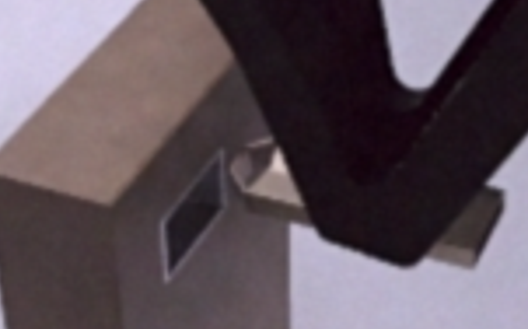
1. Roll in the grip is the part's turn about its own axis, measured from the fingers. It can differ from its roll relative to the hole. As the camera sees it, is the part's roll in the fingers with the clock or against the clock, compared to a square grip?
against the clock

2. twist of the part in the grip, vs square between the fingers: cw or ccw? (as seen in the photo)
ccw

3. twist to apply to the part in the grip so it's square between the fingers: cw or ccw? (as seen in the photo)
cw

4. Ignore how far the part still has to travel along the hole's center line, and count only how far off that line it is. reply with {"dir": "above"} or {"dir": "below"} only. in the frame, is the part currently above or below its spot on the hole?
{"dir": "above"}

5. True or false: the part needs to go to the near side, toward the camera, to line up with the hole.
True

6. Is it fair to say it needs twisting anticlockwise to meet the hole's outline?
No
